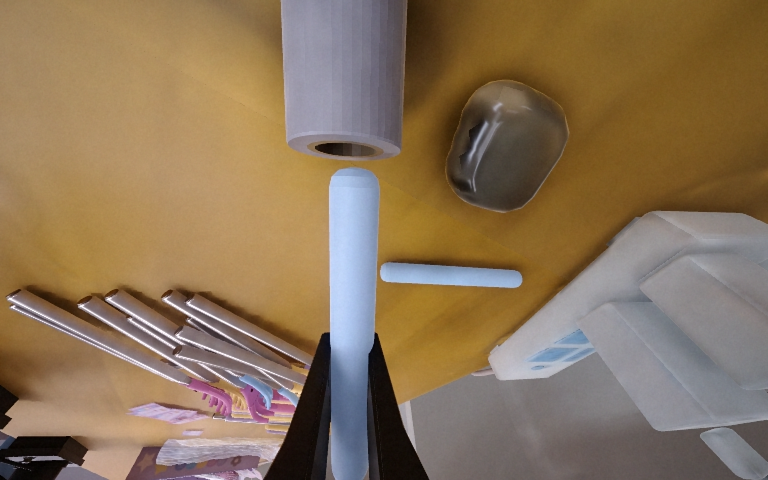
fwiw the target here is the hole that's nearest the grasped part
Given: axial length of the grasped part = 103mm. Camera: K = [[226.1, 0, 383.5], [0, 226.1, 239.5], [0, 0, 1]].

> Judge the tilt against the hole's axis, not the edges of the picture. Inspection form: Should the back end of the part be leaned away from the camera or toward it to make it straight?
The back end should be leaned 2.6° toward the camera.
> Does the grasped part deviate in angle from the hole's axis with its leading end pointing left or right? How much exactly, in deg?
right, 0.4 deg
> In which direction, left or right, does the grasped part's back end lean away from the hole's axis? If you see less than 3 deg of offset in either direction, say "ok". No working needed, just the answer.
ok
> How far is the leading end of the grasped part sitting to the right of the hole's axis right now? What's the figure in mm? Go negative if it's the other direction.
2
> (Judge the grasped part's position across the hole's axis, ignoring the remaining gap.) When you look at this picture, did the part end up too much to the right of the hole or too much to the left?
right
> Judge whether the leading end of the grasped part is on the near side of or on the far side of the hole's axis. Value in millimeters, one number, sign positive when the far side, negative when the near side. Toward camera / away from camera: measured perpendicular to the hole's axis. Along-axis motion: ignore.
-1
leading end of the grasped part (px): (355, 167)
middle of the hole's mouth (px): (346, 150)
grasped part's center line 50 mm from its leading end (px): (352, 335)
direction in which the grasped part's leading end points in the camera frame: [0.04, -0.98, -0.20]
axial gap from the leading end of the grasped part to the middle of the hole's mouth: 4 mm
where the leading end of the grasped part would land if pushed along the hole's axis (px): (355, 150)
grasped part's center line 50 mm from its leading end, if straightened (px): (354, 339)
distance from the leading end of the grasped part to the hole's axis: 2 mm
